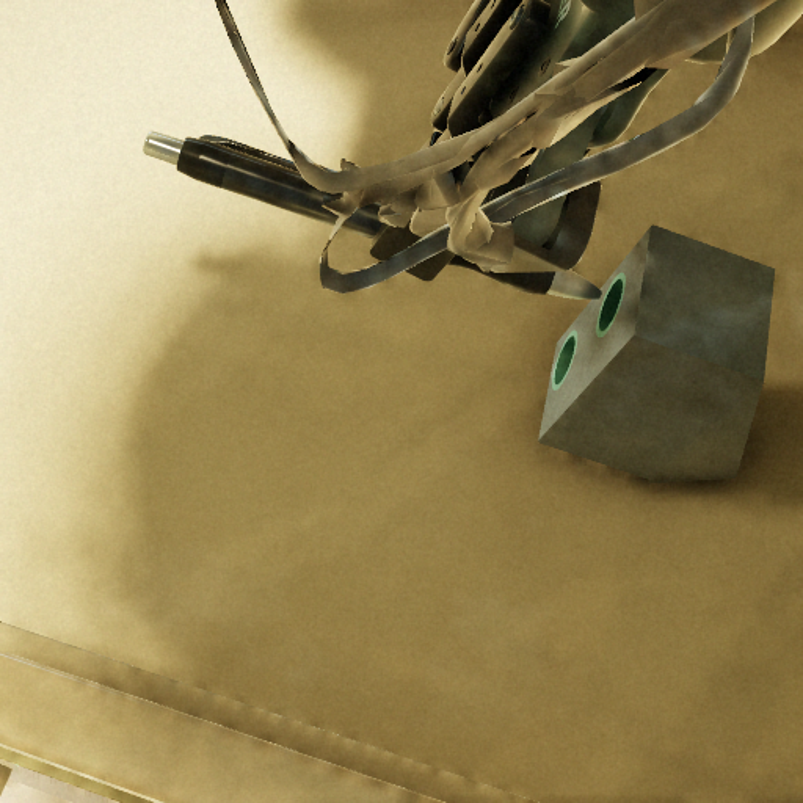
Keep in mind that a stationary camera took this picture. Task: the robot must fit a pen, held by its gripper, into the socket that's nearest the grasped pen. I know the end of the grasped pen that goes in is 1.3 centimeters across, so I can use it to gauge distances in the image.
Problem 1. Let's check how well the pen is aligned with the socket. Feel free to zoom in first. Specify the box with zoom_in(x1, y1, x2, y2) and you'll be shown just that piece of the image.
zoom_in(530, 200, 690, 360)
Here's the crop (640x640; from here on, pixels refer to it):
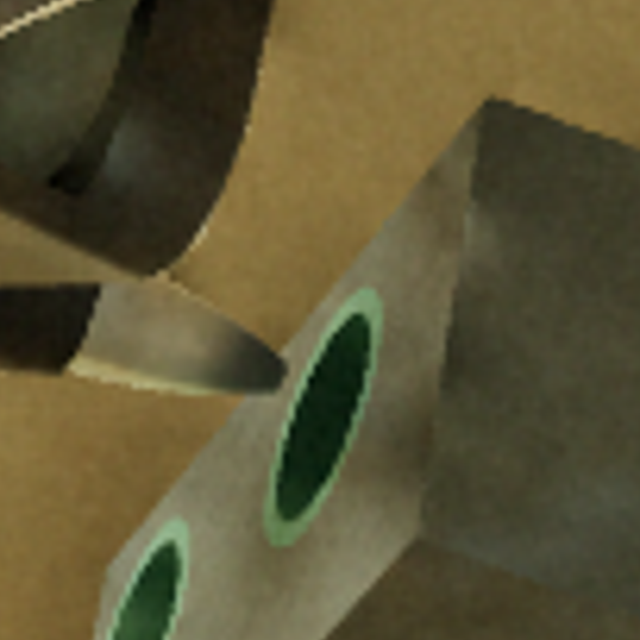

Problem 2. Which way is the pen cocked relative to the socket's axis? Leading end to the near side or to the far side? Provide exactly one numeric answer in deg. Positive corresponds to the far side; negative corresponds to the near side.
0

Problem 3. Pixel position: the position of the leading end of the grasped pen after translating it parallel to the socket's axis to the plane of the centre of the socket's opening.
(354, 402)

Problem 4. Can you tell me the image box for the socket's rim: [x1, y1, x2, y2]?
[275, 313, 370, 523]

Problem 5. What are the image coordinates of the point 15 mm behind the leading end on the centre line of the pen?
(102, 317)

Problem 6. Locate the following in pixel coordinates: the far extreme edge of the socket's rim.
(295, 408)

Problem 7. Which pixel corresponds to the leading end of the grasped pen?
(284, 378)

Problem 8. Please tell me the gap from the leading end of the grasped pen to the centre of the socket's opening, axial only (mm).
6 mm

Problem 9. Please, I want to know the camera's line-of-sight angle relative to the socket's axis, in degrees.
75°

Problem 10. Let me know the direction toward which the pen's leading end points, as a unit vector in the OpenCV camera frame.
[0.94, 0.30, 0.14]

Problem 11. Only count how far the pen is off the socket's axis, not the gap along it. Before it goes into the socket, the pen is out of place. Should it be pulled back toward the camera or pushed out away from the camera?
Pushed out

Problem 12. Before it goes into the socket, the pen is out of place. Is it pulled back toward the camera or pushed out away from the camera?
Pulled back

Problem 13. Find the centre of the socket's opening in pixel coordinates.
(322, 418)

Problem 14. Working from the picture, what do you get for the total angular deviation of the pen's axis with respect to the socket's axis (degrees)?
1°
